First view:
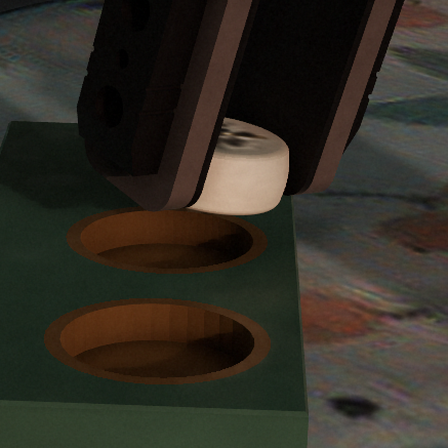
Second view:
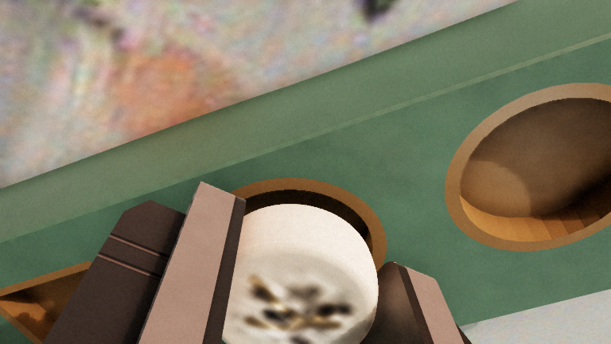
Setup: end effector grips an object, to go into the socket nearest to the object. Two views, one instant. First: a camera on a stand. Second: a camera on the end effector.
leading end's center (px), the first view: (207, 192)
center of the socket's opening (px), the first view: (166, 238)
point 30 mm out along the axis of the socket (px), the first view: (172, 62)
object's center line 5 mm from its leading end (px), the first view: (212, 163)
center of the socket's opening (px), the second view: (289, 253)
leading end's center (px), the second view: (293, 265)
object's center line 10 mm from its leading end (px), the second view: (289, 312)
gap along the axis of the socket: 9 mm
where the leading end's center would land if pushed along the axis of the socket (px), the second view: (293, 223)
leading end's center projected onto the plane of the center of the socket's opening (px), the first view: (205, 246)

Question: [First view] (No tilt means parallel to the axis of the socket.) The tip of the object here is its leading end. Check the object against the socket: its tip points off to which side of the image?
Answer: Left

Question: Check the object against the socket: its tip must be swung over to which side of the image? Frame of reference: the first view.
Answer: Right

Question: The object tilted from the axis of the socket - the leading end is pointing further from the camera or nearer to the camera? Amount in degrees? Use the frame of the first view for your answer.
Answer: 1° nearer

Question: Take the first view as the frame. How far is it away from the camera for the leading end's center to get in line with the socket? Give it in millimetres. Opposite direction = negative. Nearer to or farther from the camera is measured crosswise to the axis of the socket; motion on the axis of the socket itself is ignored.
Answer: 3
